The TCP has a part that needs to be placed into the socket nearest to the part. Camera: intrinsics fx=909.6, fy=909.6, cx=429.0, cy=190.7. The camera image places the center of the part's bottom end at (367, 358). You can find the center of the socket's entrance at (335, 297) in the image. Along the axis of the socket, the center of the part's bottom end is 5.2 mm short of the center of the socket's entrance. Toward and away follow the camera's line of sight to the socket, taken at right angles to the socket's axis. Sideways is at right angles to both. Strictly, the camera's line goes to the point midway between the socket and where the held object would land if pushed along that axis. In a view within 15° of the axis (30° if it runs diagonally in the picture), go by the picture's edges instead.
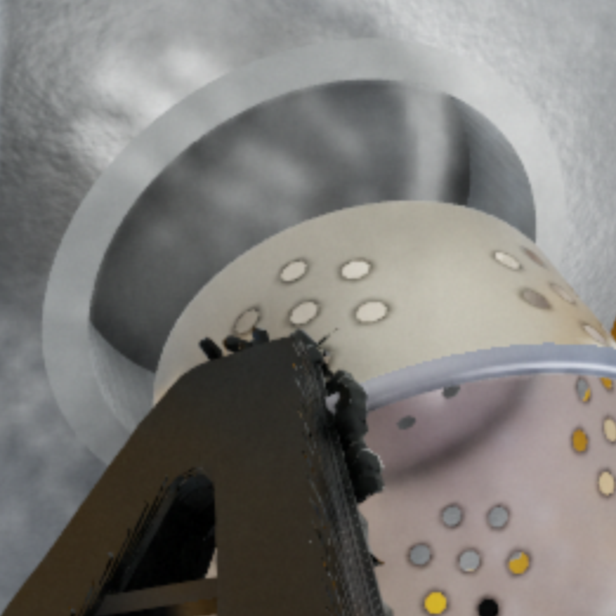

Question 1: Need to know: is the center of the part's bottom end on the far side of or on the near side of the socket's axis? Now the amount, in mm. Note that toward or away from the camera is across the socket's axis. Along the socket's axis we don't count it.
8.7 mm to the far side
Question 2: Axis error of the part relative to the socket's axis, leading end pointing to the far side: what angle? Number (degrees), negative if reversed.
-2
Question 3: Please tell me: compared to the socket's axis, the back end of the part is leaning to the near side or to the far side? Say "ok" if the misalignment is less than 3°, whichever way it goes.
ok
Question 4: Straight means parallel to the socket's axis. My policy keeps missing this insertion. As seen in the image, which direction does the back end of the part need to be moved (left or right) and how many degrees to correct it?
Right, 10 degrees
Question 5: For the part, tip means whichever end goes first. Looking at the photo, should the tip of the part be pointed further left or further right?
It should be pointed further left.
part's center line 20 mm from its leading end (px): (405, 471)
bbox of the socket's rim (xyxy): [90, 80, 534, 476]
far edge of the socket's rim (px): (416, 425)
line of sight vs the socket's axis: 42°
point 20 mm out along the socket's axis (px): (392, 385)
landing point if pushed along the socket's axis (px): (353, 337)
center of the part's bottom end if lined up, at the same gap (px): (349, 318)
